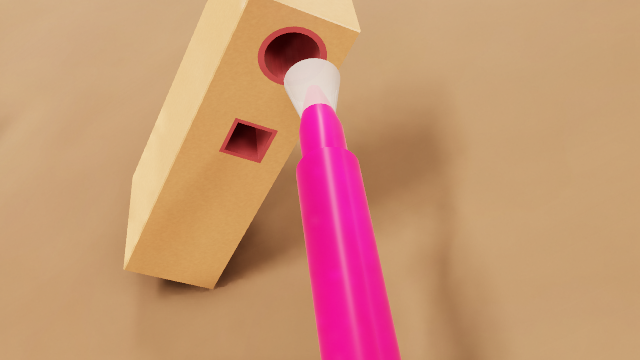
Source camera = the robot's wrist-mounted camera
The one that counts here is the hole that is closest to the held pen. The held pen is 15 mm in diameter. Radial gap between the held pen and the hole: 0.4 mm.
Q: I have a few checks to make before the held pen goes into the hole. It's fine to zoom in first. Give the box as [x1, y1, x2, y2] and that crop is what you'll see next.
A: [170, 0, 440, 270]
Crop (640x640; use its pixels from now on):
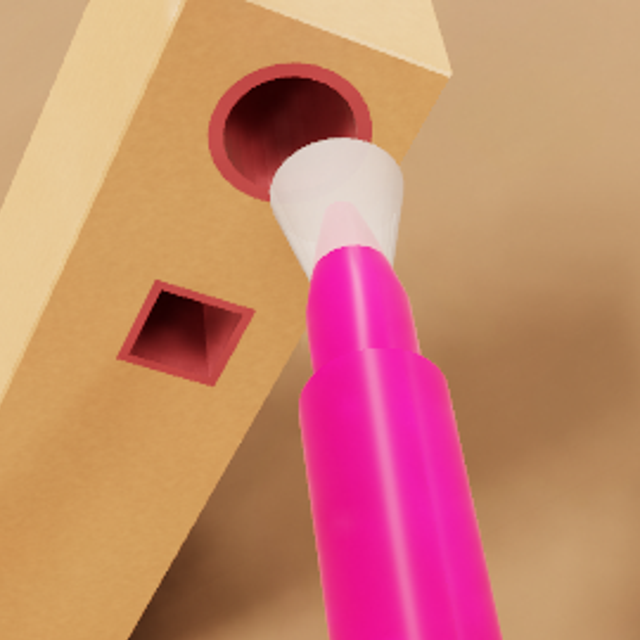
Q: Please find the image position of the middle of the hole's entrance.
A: (290, 135)
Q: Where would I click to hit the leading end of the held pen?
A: (335, 181)
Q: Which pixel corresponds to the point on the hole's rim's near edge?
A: (279, 77)
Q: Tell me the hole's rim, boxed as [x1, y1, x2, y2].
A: [223, 76, 356, 191]
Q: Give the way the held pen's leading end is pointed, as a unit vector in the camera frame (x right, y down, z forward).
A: [-0.12, -0.72, 0.69]
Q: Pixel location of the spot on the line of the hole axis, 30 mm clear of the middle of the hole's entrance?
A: (314, 289)
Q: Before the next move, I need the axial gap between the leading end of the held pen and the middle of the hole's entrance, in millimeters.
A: 13.7 mm
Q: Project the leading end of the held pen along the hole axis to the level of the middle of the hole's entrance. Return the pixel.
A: (322, 115)
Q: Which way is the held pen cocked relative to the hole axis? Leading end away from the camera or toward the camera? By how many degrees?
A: Toward, 4°
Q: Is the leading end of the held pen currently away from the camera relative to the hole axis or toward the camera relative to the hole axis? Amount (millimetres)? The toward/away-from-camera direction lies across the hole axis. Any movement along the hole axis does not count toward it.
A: Toward, 1.9 mm
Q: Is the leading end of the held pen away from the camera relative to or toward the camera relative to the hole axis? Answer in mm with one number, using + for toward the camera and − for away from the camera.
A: 1.9
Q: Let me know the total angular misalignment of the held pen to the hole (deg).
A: 4°
